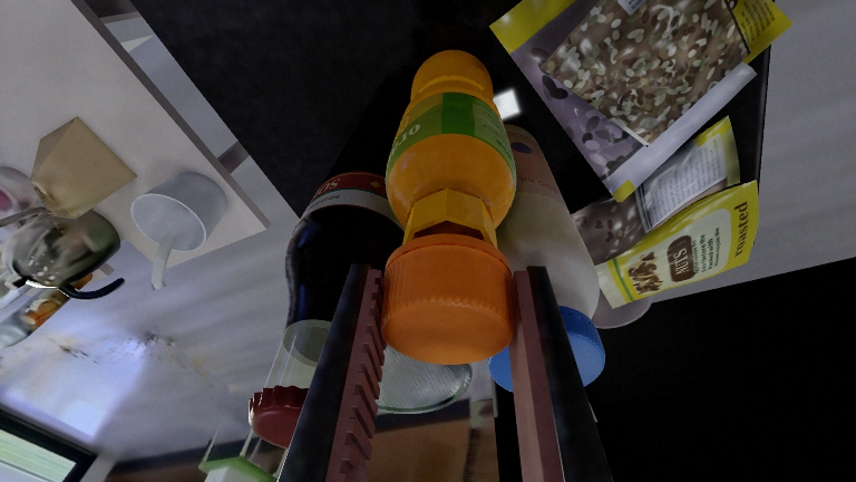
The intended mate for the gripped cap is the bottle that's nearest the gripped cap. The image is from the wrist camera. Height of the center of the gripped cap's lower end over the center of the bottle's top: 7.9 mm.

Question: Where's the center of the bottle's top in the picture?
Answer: [448, 256]
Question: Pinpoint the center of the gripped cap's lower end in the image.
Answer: [447, 276]
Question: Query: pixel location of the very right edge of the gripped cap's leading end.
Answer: [510, 277]
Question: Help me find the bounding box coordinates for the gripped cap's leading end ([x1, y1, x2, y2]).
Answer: [385, 233, 510, 309]
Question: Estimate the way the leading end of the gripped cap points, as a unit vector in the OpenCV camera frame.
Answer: [0.05, -0.74, 0.67]
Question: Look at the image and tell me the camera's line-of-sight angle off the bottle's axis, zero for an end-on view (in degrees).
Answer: 40
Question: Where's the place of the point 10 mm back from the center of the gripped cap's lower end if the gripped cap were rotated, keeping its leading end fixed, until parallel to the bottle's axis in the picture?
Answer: [446, 305]
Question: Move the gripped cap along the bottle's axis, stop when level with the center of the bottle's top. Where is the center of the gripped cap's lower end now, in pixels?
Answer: [447, 256]
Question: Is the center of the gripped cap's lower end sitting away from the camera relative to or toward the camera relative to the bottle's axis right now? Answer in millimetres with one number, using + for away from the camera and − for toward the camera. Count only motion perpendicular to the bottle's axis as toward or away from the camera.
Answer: 0.1
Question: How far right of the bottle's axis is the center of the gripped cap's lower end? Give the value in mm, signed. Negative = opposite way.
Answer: -0.3
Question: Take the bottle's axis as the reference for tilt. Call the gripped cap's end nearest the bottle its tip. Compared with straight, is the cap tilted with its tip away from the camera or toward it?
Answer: It's tilted with its tip toward the camera.
